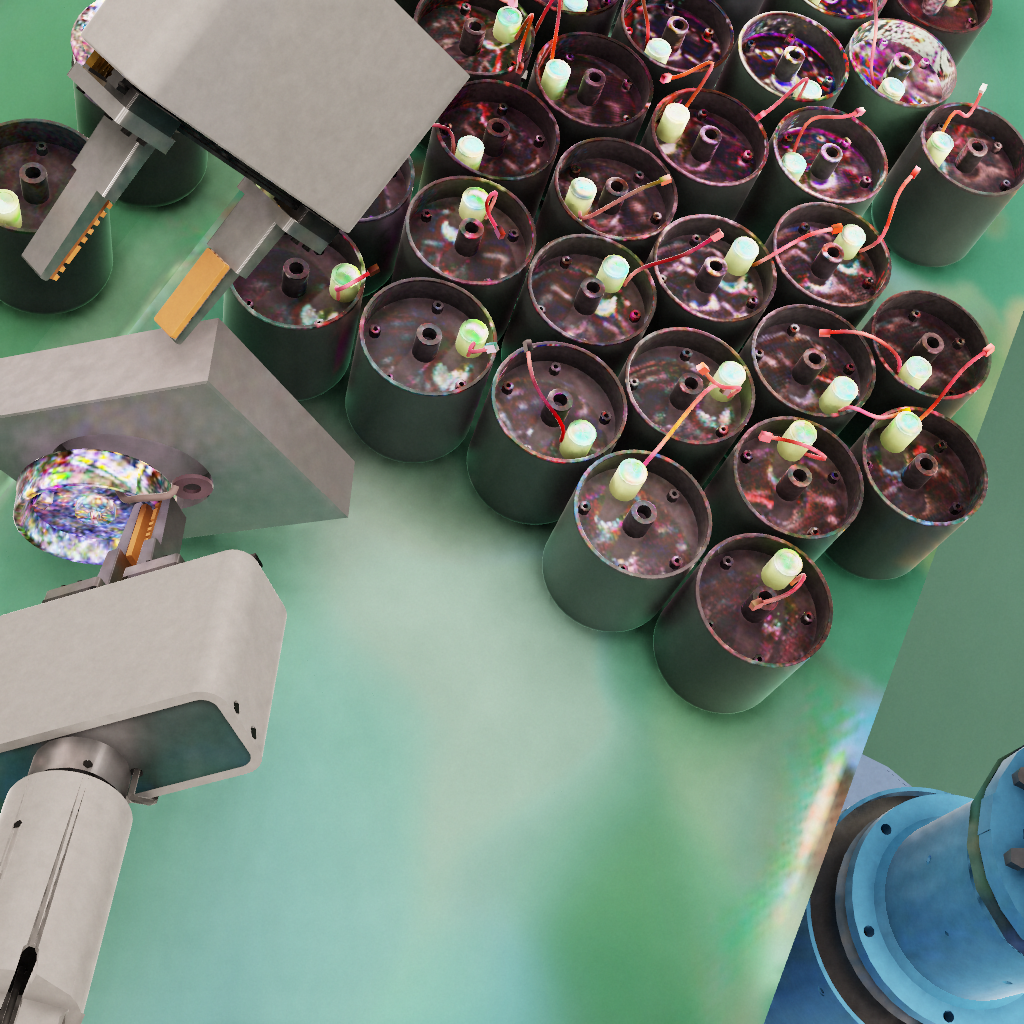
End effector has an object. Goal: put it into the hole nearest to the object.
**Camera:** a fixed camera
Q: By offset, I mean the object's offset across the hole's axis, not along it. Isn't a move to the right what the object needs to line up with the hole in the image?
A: Yes

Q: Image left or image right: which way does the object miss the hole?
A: Image left

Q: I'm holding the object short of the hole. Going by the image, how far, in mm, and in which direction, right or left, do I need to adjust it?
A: 14 mm, right

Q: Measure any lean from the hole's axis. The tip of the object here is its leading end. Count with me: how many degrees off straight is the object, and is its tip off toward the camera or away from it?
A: 8 degrees, away from the camera.

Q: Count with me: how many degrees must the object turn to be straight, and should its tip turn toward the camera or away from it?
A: 8 degrees, toward the camera.

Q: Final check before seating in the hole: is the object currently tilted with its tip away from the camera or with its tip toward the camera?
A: It is tilted with its tip 8° away from the camera.

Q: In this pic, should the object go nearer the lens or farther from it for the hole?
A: Nearer

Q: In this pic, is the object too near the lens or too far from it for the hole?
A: Too far

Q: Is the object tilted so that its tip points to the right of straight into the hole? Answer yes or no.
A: no

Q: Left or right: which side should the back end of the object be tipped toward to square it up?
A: Left

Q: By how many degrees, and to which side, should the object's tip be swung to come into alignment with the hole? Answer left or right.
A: 3 degrees, right
